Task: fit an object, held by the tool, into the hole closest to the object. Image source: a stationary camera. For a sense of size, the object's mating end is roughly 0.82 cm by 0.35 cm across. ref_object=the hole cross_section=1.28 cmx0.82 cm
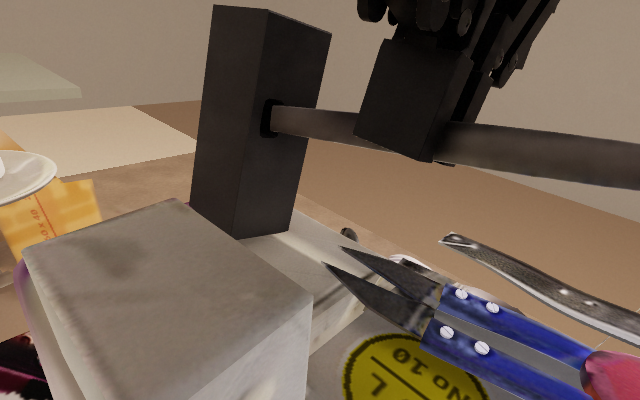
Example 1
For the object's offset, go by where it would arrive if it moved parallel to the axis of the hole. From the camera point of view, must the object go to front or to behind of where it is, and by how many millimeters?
To behind, 3.0 mm
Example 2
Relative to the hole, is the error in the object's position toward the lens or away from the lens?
Toward the lens
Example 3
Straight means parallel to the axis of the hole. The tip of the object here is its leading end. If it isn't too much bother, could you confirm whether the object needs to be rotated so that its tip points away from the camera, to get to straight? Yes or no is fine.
Yes
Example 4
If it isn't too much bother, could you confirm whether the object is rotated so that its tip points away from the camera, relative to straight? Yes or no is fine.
No
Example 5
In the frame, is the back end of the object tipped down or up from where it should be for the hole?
up
